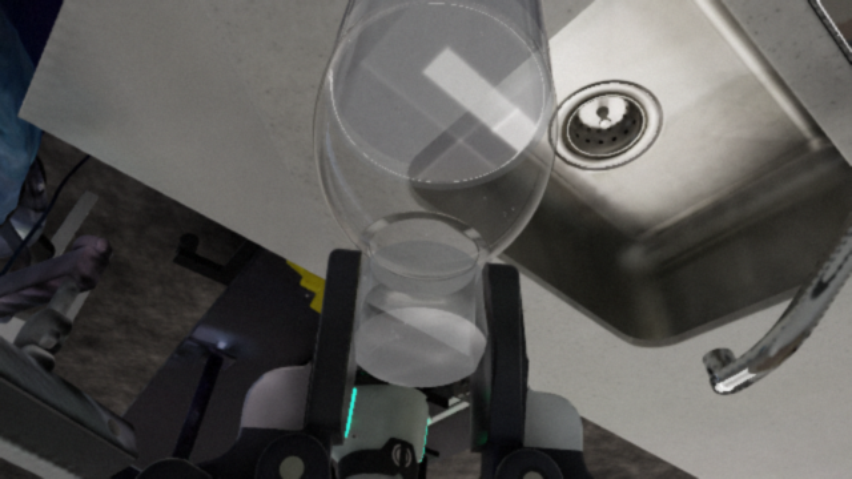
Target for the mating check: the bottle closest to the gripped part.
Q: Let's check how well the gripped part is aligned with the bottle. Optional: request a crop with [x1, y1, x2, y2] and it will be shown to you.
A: [340, 140, 590, 390]
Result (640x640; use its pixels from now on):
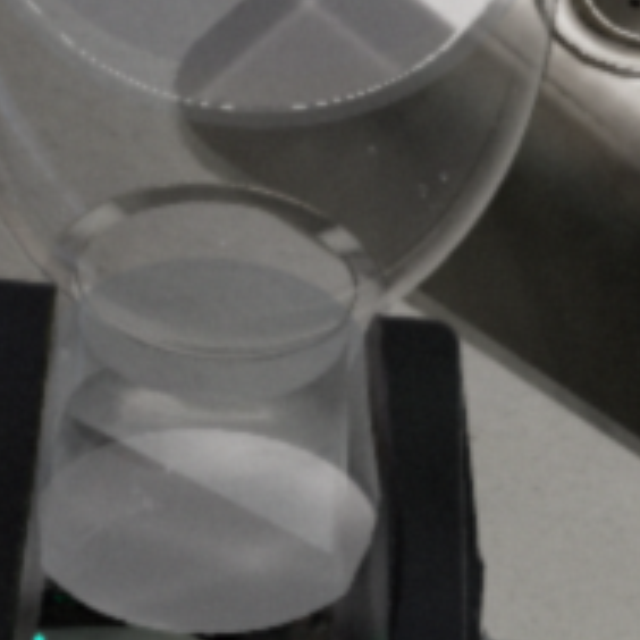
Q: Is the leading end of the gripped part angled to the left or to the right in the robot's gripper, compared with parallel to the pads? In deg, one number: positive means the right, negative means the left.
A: 0
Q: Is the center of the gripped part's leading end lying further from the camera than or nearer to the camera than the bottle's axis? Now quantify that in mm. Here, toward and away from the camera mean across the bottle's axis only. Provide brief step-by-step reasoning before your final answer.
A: Leading end at (208, 375), bottle at (212, 321)
Gap along the axis ≈ 6.9 mm
Pushed straight on, it lands at (213, 316)
Its miss has a component of 5.1 px nearer to the camera
Scale that way ≈ 6.77 px/mm
Offset = 5.1 / 6.77 = 0.8 mm
=> 0.8 mm nearer
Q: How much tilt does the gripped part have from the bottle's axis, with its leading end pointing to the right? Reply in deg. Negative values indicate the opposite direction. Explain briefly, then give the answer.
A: Leading end at (208, 375)
10 mm back along its center line: (206, 463)
If it were straight, that would be at (199, 469)
The difference has a component of 6.0 px to the right
At about 11.71 px/mm, that's 6.0 / 11.71 = 0.5 mm
Its back end leans asin(0.5 / 10) = 3° that way, so its leading end points to the left
=> -3
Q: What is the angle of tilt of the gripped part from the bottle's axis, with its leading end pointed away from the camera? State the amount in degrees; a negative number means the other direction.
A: 5
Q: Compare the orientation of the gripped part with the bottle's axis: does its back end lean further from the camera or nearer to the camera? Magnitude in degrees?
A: 5° nearer
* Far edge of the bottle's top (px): (202, 424)
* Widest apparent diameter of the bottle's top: 353 px
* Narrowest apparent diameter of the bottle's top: 223 px
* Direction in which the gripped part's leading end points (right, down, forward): [0.01, -0.69, 0.72]
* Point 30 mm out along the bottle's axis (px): (184, 611)
